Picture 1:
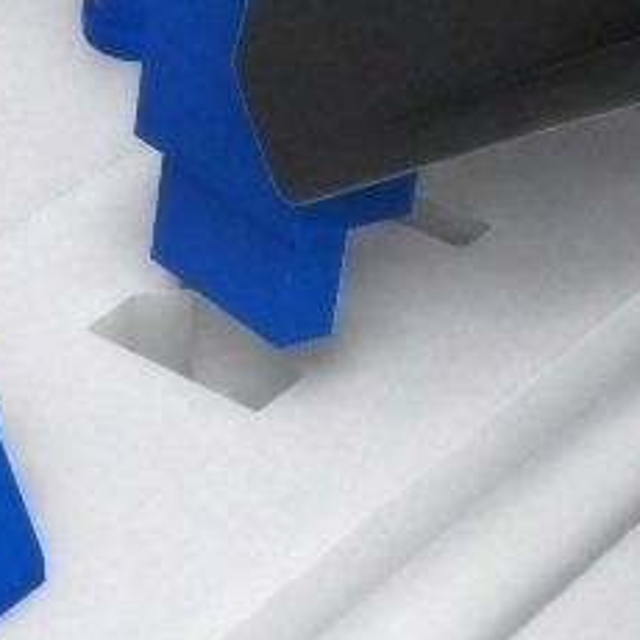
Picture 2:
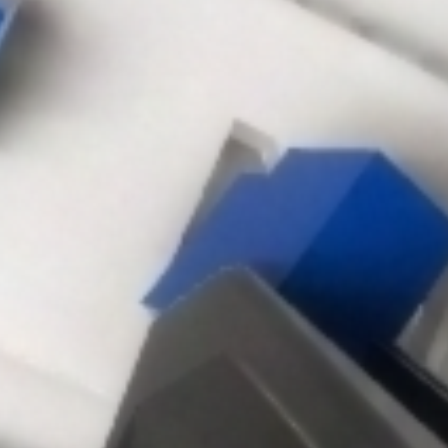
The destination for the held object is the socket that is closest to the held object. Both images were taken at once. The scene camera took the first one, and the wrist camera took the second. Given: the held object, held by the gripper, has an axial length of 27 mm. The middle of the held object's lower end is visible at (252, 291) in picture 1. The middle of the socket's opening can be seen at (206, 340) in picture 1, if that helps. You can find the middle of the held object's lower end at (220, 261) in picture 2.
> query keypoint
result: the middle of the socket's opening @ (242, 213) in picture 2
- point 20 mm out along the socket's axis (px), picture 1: (205, 140)
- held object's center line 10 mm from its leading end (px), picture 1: (268, 181)
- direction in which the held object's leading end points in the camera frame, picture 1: [-0.07, 0.87, 0.48]
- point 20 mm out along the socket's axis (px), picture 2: (300, 208)
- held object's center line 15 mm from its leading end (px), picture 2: (287, 279)
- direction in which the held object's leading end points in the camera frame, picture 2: [-0.39, 0.11, 0.91]
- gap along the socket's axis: 9 mm
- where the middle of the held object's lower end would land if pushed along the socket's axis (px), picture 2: (199, 260)
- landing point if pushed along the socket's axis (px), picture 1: (252, 383)
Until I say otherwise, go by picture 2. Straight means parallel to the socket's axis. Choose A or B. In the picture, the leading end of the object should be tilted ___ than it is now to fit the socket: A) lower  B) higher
A
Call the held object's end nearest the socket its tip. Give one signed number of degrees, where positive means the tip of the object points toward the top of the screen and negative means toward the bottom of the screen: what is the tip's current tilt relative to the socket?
5
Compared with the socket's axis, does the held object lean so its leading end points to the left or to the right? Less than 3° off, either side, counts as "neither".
left
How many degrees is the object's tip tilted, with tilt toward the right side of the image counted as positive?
-9°
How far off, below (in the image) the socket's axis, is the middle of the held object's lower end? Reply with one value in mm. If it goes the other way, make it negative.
5
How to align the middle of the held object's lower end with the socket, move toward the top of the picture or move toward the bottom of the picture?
up
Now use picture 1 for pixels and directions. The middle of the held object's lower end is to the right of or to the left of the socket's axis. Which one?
right
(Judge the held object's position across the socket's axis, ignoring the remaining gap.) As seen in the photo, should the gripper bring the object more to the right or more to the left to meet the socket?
It should bring it more to the left.
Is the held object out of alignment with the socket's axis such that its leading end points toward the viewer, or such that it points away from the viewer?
toward
